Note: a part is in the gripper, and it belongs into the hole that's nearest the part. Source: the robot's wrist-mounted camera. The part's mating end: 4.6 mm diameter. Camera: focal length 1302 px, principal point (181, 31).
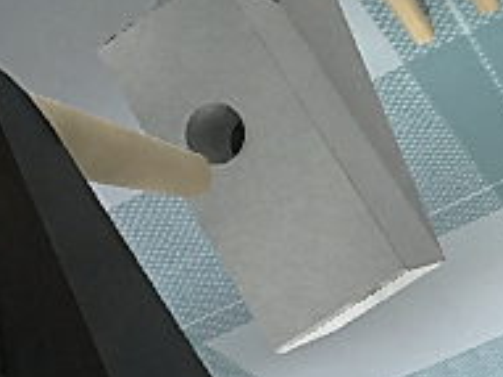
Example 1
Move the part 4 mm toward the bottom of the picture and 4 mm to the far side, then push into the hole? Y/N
No. That move goes the wrong way. Swing the part's tail end 3° toward the bottom of the picture, pivoting on its leading end. Move the part 4 mm toward the top of the picture and 4 mm to the far side. Then push it straight in.

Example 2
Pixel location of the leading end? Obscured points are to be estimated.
(192, 176)

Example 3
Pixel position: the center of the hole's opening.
(215, 133)

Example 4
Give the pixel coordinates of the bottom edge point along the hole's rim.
(210, 164)

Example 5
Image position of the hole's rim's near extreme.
(245, 137)

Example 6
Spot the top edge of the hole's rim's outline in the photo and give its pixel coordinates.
(219, 102)

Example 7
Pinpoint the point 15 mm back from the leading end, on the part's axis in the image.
(129, 159)

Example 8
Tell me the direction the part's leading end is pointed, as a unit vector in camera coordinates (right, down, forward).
[0.34, 0.19, 0.92]

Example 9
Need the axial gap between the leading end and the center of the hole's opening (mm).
17

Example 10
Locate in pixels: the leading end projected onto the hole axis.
(160, 123)

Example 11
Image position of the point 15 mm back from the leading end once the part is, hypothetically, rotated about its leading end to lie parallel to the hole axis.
(133, 171)

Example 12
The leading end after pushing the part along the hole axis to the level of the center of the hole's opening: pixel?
(243, 180)
